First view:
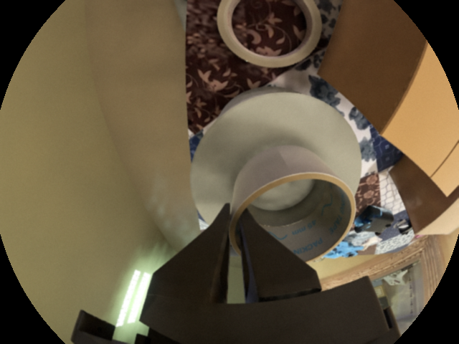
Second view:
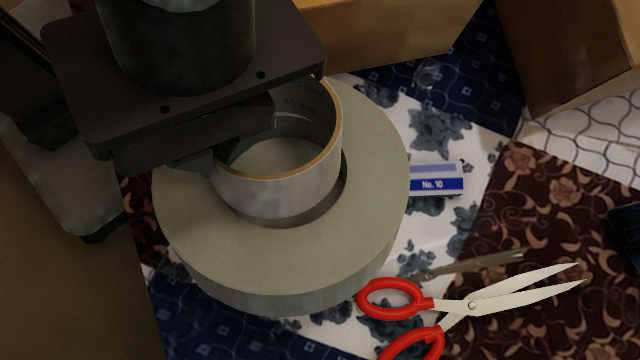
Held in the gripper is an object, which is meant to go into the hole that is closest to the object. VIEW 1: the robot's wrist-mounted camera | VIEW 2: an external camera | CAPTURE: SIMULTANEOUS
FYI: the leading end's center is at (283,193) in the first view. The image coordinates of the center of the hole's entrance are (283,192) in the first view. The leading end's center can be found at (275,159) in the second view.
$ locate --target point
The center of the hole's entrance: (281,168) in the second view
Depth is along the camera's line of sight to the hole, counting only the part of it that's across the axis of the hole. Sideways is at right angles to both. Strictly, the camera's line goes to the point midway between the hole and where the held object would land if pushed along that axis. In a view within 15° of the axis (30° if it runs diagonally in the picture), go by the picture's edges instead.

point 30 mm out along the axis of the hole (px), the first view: (291,215)
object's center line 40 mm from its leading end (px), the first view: (294,228)
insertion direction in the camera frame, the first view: [0.08, -0.45, 0.89]
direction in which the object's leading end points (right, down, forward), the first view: [0.09, -0.43, 0.90]
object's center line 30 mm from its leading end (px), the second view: (271,132)
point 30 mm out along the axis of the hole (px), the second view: (278,143)
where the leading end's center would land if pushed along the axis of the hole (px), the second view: (276,165)
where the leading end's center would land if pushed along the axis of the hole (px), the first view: (281,188)
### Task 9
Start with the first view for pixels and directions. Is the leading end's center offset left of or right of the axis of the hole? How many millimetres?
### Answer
left, 0.4 mm
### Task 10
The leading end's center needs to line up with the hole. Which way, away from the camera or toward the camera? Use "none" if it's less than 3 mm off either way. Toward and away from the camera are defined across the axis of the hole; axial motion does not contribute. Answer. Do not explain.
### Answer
away
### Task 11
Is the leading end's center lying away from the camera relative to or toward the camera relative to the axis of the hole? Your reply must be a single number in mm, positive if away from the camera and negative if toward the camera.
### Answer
-4.2
